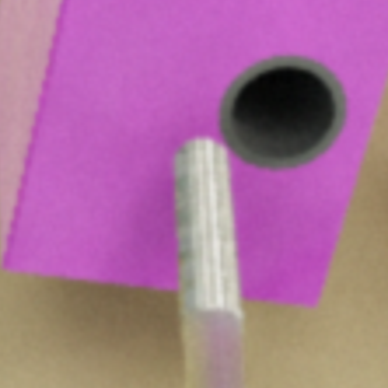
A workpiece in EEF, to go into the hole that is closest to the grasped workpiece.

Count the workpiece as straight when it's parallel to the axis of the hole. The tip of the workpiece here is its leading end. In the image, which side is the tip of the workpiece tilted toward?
Right
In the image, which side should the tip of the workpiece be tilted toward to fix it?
Left
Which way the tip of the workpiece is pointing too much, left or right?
It points too much to the right.
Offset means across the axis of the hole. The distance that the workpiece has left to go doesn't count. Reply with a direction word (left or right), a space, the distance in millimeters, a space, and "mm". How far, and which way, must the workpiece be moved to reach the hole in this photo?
right 8.0 mm
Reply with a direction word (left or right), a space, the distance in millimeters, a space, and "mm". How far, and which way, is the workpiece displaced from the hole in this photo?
left 8.0 mm
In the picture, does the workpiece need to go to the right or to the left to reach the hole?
It needs to go to the right.
